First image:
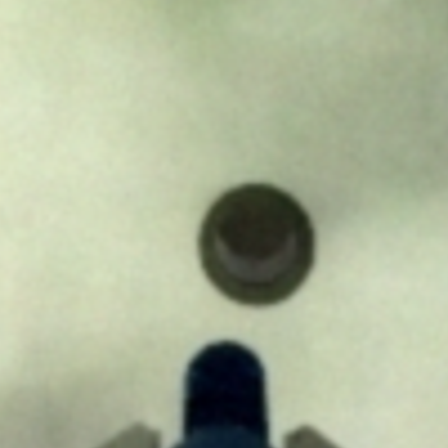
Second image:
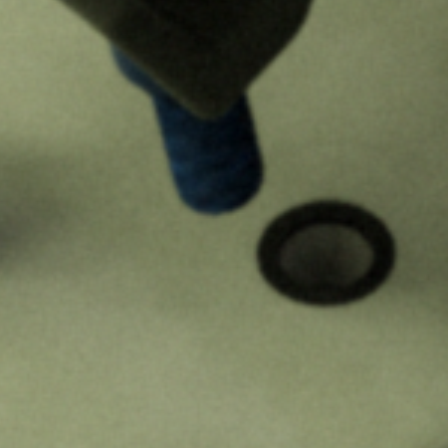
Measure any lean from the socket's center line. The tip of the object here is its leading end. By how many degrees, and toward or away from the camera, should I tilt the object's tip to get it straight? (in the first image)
8.0 degrees, away from the camera.

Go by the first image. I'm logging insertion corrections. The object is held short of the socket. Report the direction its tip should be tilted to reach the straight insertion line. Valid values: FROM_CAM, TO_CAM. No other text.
FROM_CAM

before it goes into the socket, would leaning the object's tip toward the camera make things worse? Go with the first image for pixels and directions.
yes

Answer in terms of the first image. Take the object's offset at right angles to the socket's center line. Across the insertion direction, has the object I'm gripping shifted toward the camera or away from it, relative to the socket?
It has shifted away from the camera.

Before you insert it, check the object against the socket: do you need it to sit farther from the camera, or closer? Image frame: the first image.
Closer

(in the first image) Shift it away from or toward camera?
Toward

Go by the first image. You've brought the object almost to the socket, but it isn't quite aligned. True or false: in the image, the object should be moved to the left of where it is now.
False
